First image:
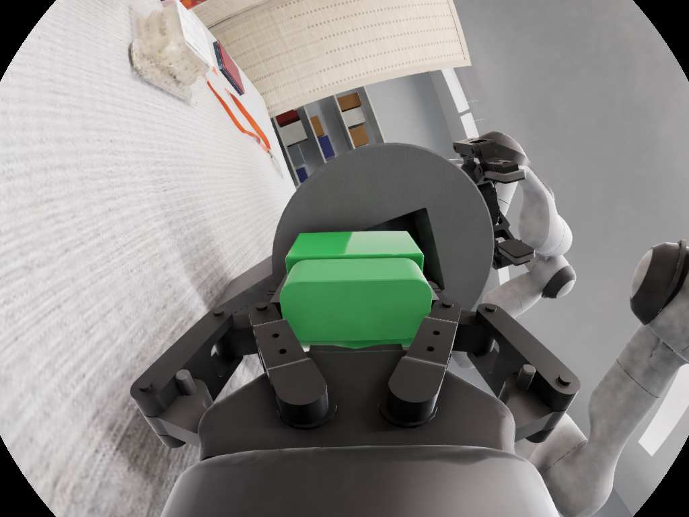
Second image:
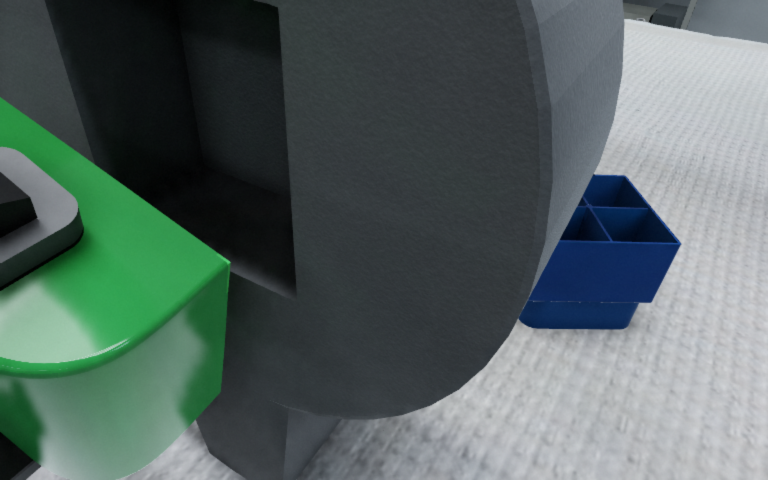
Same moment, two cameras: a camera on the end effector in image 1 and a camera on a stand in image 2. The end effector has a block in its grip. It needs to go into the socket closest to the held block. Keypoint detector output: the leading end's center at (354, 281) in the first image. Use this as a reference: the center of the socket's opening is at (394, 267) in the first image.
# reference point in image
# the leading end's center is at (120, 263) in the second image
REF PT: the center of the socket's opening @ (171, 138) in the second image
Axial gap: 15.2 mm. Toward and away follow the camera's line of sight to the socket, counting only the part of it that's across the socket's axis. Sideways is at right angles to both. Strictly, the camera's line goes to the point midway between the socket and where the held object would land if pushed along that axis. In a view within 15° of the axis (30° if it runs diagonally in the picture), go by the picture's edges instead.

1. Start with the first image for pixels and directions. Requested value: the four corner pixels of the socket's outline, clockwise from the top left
(332, 241), (426, 206), (445, 289), (364, 321)
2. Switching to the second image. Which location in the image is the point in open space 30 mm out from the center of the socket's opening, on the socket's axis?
(38, 198)
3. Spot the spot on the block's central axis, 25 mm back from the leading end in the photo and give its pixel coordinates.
(19, 337)
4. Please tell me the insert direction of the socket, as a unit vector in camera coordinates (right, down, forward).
[0.50, -0.49, 0.71]
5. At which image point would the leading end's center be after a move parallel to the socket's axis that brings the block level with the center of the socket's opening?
(170, 232)
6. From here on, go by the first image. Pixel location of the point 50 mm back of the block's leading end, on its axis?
(356, 331)
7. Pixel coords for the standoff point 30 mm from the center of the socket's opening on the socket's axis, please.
(408, 286)
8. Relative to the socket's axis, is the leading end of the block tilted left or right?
right
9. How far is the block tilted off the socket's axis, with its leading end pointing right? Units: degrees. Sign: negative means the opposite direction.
6
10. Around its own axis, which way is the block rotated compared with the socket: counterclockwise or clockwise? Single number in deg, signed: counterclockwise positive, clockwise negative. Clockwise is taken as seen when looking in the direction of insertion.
-18
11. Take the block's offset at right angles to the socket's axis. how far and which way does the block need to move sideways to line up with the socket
27.1 mm right
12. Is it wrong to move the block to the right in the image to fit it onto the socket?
No
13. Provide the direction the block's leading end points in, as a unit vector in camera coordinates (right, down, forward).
[0.01, -0.37, 0.93]
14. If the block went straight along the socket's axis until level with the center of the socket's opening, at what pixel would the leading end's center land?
(351, 272)
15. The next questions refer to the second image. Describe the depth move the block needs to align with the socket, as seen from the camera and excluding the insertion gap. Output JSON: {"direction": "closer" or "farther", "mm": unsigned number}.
{"direction": "closer", "mm": 22.7}
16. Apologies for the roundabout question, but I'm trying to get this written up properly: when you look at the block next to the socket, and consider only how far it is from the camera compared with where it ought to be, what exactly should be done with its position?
Move it closer to the camera
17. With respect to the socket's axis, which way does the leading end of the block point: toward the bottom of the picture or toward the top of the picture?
up
